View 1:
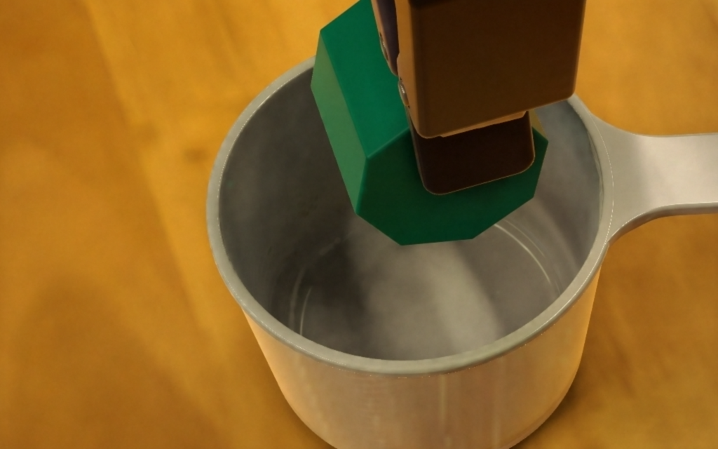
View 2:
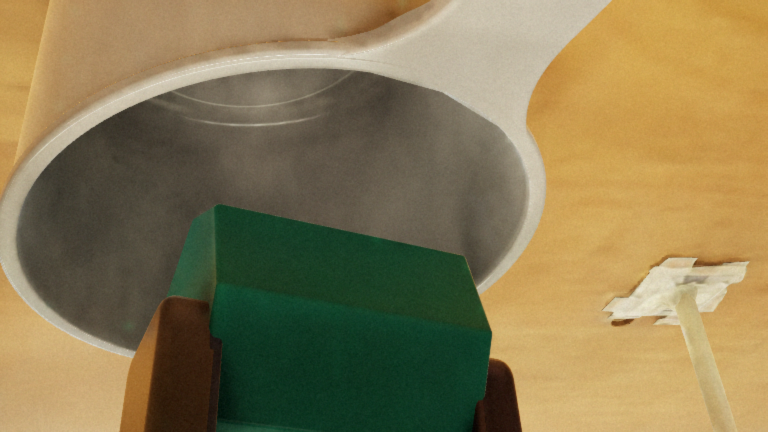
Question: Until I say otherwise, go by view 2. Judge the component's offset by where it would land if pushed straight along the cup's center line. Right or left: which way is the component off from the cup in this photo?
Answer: It's off to the right.

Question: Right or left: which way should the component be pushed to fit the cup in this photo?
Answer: It should be pushed to the left.

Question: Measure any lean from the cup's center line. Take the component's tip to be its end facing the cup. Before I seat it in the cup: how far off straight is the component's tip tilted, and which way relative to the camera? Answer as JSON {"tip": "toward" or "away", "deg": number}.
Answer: {"tip": "away", "deg": 18}

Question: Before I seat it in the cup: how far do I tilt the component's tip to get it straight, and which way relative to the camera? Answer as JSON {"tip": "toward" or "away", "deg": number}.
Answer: {"tip": "toward", "deg": 18}
